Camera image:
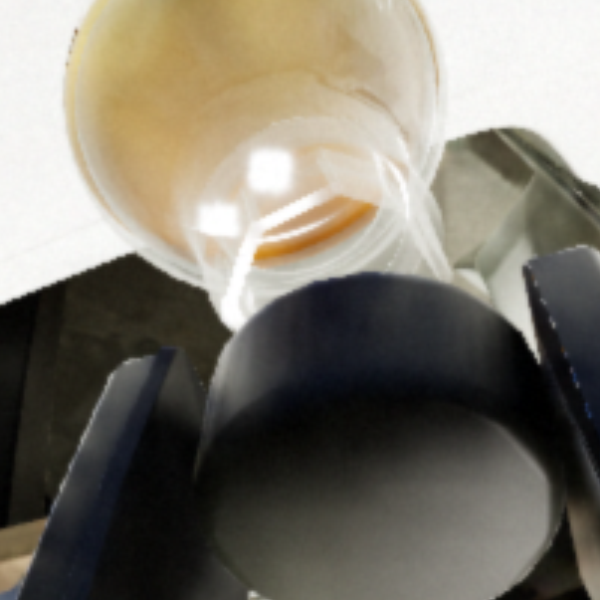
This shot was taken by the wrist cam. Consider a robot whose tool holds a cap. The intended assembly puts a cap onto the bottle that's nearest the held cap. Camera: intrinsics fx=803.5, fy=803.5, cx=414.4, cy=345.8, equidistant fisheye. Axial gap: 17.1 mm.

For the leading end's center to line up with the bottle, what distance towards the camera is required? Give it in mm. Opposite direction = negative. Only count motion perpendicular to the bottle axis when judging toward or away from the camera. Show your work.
Leading end at (378, 416), bottle at (339, 291)
Gap along the axis ≈ 17.1 mm
Pushed straight on, it lands at (334, 315)
Its miss has a component of 20.0 px farther from the camera
Scale that way ≈ 7.95 px/mm
Offset = 20.0 / 7.95 = 2.5 mm
So: 2.5
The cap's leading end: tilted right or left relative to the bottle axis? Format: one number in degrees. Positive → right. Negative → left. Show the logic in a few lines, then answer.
Leading end at (378, 416)
10 mm back along its center line: (379, 498)
If it were straight, that would be at (412, 494)
The difference has a component of 31.4 px left
At about 12.58 px/mm, that's 31.4 / 12.58 = 2.5 mm
Its tail end leans asin(2.5 / 10) = 14° that way, so its leading end points right
So: 14
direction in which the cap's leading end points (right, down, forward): [-0.04, -0.58, 0.81]
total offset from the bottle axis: 2.9 mm
